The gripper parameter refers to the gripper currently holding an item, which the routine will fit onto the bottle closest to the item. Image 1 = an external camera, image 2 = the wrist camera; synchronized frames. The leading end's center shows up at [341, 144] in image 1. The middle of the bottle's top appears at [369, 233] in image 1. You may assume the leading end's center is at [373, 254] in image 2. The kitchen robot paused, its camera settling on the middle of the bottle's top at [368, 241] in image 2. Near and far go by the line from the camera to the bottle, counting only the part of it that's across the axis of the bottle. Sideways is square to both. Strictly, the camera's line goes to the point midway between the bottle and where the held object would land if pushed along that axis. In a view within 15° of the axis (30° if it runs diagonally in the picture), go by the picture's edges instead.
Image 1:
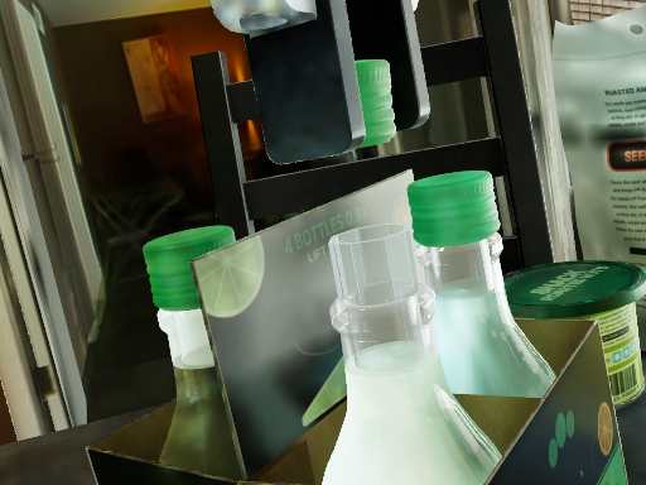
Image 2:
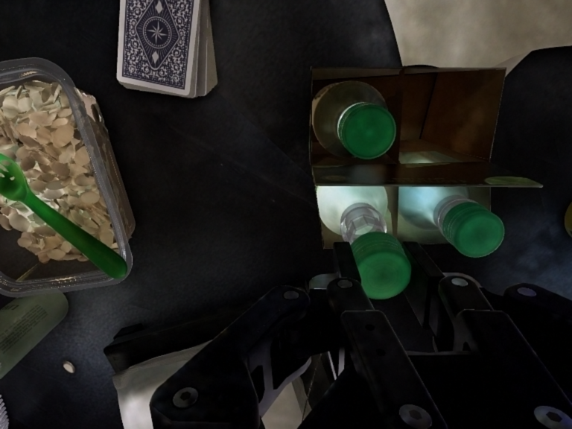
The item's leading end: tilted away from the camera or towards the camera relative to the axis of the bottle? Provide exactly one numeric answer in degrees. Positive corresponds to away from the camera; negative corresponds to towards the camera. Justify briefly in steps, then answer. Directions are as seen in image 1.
If it were straight, the item would be seen about 86° from end-on
It's seen about 84° from end-on
Its tail end leans 86 - 84 = 2° towards the camera, so its leading end points away from the camera
Answer: 2
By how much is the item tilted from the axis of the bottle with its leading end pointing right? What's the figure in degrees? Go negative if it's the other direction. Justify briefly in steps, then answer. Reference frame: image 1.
Leading end at [341, 144]
10 mm back along its center line: [336, 100]
If it were straight, that would be at [333, 101]
The difference has a component of 3.5 px right
At about 4.45 px/mm, that's 3.5 / 4.45 = 0.8 mm
Its tail end leans asin(0.8 / 10) = 5° that way, so its leading end points left
Answer: -5
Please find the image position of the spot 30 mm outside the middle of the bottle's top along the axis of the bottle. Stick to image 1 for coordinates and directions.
[347, 104]
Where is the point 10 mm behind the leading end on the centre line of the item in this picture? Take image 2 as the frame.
[378, 266]
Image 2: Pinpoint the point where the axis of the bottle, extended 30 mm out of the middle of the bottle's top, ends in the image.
[380, 268]
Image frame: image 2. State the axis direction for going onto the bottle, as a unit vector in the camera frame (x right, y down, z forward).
[0.04, -0.32, 0.95]
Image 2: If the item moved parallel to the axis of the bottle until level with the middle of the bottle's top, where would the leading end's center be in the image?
[366, 236]
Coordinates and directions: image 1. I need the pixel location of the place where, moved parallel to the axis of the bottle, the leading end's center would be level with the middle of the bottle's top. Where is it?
[357, 235]
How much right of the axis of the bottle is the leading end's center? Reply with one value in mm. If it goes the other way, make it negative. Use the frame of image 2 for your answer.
-0.4
